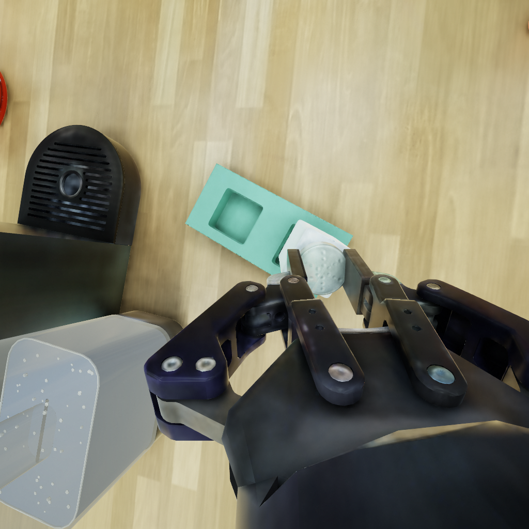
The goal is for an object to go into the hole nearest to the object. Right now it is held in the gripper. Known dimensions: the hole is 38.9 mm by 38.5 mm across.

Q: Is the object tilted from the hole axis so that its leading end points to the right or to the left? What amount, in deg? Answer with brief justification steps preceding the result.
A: Leading end at (307, 248)
50 mm back along its center line: (318, 264)
If it were straight, that would be at (301, 243)
The difference has a component of 15.8 px to the right
At about 1.61 px/mm, that's 15.8 / 1.61 = 9.8 mm
Its tail end leans asin(9.8 / 50) = 11° that way, so its leading end points to the left
So: Left, 11 degrees
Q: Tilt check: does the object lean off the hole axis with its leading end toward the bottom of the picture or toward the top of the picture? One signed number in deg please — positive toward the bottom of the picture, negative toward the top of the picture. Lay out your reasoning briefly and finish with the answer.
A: Leading end at (307, 248)
50 mm back along its center line: (318, 264)
If it were straight, that would be at (301, 243)
The difference has a component of 20.8 px toward the bottom of the picture
At about 1.6 px/mm, that's 20.8 / 1.6 = 13.0 mm
Its tail end leans asin(13.0 / 50) = 15° that way, so its leading end points toward the top of the picture
So: -15
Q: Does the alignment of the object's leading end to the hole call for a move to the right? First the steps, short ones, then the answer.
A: Leading end at (307, 248), hole at (301, 253)
Gap along the axis ≈ 10.4 mm
Pushed straight in, it lands at (308, 249)
Its miss has a component of 6.9 px to the right
Scale that way ≈ 1.2 px/mm
Offset = 6.9 / 1.2 = 5.8 mm
So: No
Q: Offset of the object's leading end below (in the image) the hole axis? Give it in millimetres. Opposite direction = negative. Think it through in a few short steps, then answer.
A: Leading end at (307, 248), hole at (301, 253)
Gap along the axis ≈ 10.4 mm
Pushed straight in, it lands at (308, 249)
Its miss has a component of 4.4 px toward the top of the picture
Scale that way ≈ 1.2 px/mm
Offset = 4.4 / 1.2 = 3.7 mm
So: -3.7
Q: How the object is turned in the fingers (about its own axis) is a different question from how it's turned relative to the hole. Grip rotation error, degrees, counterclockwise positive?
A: -28°
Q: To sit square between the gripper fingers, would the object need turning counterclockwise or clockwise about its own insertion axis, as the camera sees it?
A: Counterclockwise
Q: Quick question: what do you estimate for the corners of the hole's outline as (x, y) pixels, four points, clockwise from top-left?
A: (292, 222), (333, 244), (310, 285), (270, 261)
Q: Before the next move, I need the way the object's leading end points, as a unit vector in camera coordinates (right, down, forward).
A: [0.01, -0.25, 0.97]
